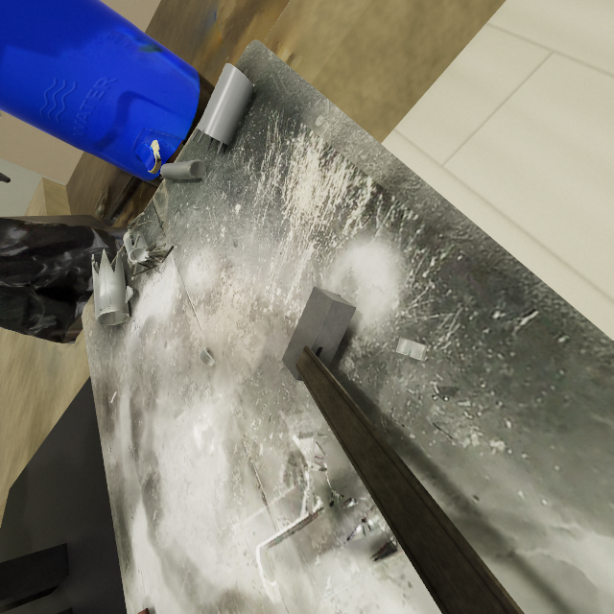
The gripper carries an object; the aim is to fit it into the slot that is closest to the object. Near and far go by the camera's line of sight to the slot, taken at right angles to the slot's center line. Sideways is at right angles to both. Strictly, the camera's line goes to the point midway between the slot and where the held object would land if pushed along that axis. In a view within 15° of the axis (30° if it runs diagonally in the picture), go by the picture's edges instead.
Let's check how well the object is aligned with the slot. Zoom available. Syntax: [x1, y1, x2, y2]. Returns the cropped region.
[250, 320, 350, 420]
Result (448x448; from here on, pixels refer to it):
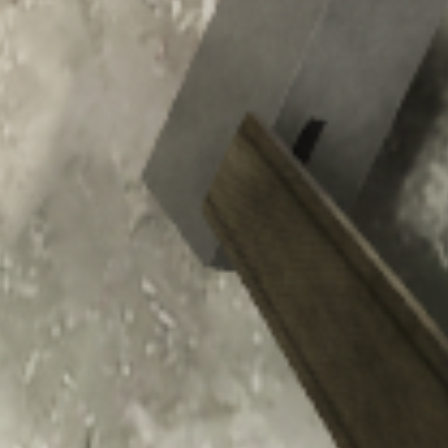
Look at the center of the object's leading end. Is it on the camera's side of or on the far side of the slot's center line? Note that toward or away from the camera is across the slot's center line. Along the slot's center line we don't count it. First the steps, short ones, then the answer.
Leading end at x=228, y=162, slot at x=291, y=174
Gap along the axis ≈ 2.4 mm
Pushed straight in, it lands at x=222, y=154
Its miss has a component of 60.6 px towards the camera
Scale that way ≈ 5.17 px/mm
Offset = 60.6 / 5.17 = 11.7 mm
=> Camera's side
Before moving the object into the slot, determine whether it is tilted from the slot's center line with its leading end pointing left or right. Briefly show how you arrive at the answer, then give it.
Leading end at x=228, y=162
50 mm back along its center line: x=374, y=374
If it were straight, that would be at x=394, y=362
The difference has a component of 23.2 px left
At about 8.37 px/mm, that's 23.2 / 8.37 = 2.8 mm
Its tail end leans asin(2.8 / 50) = 3° that way, so its leading end points right
=> Right
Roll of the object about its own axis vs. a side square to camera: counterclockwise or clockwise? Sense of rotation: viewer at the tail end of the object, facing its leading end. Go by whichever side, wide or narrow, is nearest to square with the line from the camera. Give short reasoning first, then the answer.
Across its leading end, its midline runs from x=204, y=211 to x=252, y=111
Square to the camera, that would run from x=179, y=196 to x=276, y=128
So it's rolled about 35° counterclockwise
=> Counterclockwise
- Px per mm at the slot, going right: 6.6
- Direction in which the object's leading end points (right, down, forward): [-0.36, -0.39, 0.85]
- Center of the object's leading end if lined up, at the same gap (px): x=298, y=181
